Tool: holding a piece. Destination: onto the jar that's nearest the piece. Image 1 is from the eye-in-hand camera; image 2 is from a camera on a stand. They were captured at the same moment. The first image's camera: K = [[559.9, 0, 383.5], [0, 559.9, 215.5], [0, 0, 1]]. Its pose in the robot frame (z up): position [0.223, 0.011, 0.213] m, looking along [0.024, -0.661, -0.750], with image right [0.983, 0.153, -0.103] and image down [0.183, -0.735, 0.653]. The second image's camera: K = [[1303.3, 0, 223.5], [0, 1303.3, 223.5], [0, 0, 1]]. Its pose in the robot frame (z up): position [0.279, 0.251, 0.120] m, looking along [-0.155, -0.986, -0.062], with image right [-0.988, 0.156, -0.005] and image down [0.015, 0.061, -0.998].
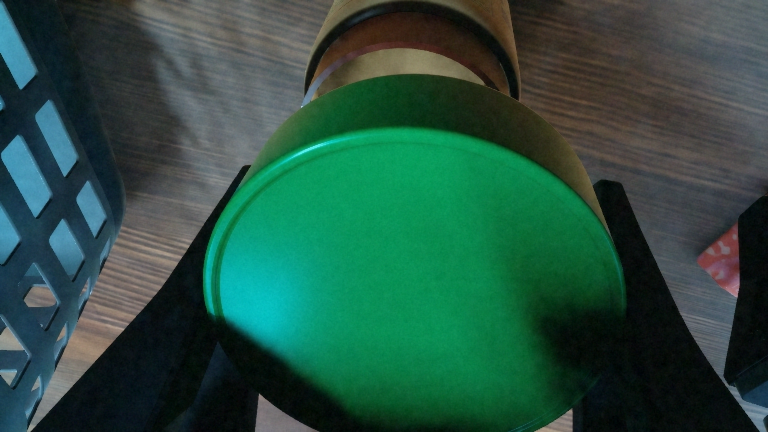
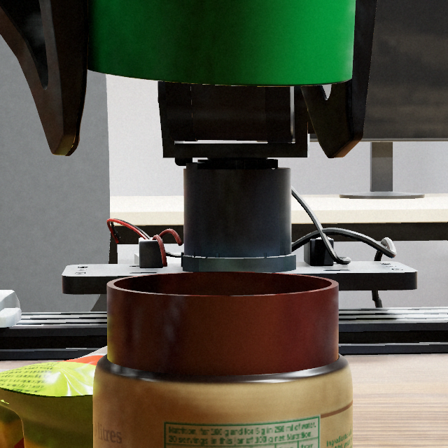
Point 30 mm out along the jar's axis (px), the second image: (222, 164)
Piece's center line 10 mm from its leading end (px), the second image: (217, 28)
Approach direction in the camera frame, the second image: [0.00, 1.00, 0.06]
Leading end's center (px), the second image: (215, 70)
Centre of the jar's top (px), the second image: (223, 282)
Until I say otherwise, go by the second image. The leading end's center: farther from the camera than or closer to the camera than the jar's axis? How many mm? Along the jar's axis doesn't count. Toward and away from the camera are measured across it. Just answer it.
14 mm closer
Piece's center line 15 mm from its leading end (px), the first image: (409, 298)
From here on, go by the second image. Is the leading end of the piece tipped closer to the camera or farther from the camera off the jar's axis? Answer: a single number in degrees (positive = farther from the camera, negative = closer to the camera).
9
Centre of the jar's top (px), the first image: (403, 144)
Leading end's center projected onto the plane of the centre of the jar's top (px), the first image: (427, 103)
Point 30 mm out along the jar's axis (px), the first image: (393, 216)
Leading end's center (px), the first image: (414, 246)
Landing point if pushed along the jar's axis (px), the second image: (216, 288)
